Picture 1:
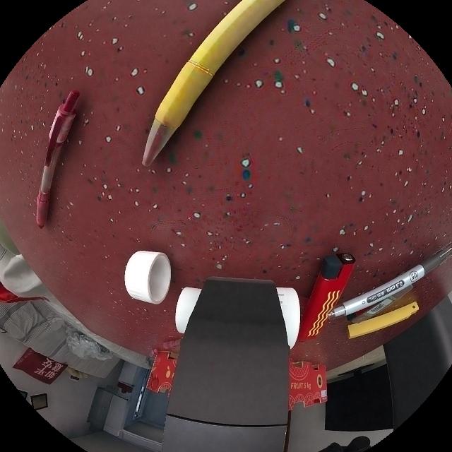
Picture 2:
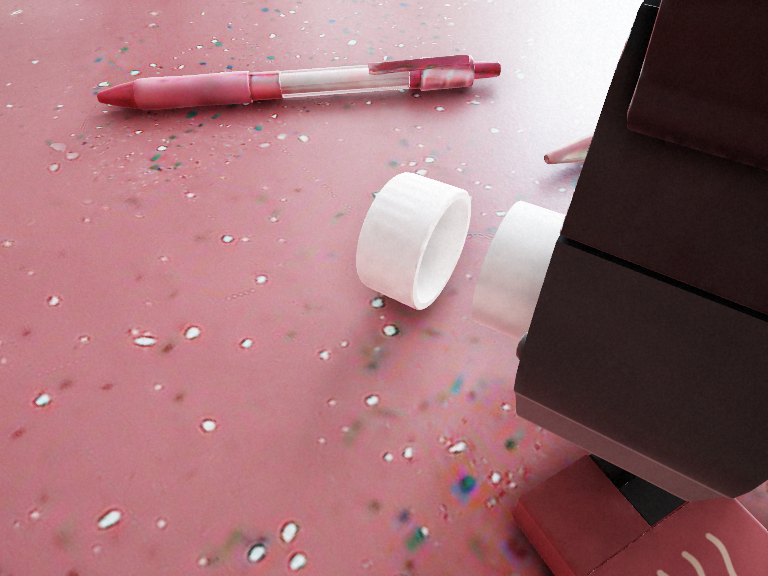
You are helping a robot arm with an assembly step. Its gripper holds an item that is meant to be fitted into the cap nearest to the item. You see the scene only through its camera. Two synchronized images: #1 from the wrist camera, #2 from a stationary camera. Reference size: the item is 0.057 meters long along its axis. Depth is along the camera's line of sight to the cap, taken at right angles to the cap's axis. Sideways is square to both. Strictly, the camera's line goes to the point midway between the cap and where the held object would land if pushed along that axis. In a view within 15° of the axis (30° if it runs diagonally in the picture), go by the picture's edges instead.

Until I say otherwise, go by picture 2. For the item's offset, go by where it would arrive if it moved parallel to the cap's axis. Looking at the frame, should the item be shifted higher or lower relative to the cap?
Lower

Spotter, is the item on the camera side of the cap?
Yes

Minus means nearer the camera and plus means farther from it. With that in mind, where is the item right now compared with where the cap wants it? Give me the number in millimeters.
-15.3 mm

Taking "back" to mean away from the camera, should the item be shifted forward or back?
back
